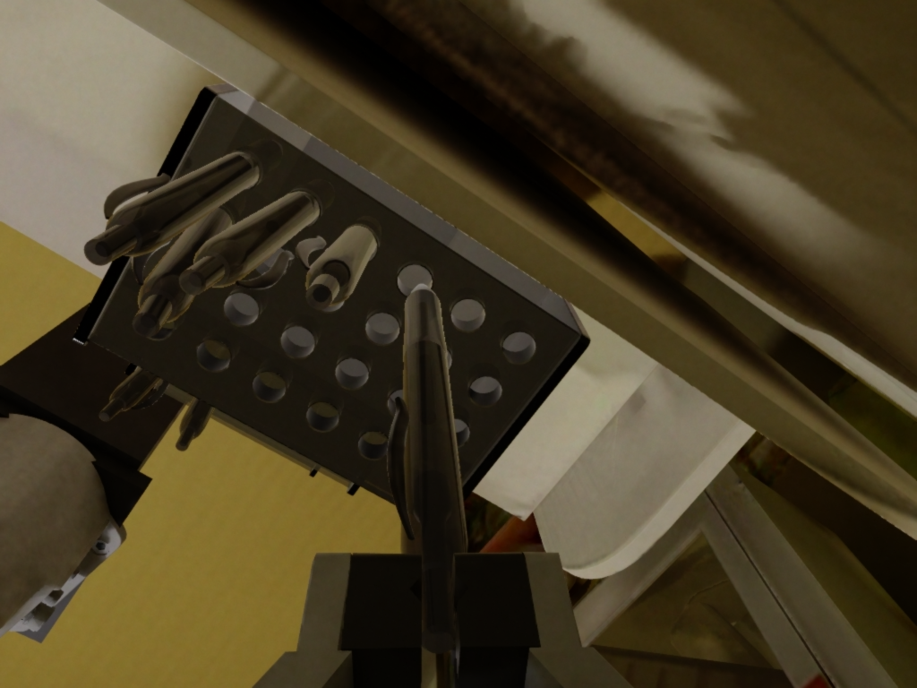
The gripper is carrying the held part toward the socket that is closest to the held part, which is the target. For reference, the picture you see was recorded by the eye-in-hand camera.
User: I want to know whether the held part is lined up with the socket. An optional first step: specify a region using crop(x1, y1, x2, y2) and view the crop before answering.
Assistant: crop(370, 230, 470, 330)
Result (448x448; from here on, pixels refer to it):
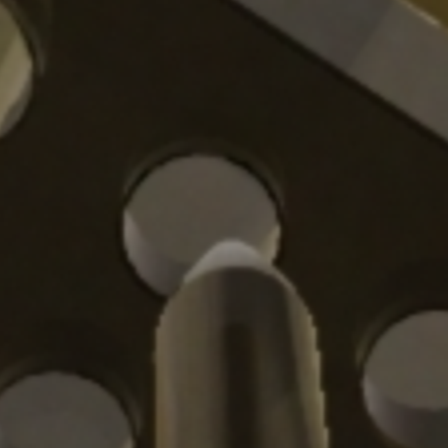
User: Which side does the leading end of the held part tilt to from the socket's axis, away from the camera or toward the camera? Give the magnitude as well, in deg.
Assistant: Toward, 1 degree
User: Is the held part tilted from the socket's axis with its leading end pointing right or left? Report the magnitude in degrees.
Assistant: Left, 1 degree
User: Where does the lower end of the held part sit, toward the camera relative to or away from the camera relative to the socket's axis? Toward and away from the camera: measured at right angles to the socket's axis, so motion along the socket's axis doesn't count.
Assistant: Away
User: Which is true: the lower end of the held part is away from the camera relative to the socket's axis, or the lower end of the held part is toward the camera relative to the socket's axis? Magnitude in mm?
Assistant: Away, 1.5 mm
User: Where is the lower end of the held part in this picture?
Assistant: (232, 261)
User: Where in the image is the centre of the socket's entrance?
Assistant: (201, 232)
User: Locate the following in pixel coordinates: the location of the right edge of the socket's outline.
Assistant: (278, 235)
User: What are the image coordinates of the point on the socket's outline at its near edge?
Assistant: (203, 156)
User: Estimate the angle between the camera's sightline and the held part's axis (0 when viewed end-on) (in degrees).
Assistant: 19 degrees
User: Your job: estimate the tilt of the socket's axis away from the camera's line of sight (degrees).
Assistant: 17 degrees
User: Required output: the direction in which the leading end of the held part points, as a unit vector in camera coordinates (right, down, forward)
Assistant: [-0.06, -0.39, 0.92]
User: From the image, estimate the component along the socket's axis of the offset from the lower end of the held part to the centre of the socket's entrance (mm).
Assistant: 2.0 mm
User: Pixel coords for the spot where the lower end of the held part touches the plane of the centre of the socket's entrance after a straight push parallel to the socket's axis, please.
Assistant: (232, 253)
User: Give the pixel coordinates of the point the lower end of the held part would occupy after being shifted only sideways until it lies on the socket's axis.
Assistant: (200, 240)
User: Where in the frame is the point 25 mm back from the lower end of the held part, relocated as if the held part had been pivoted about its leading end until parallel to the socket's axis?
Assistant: (230, 380)
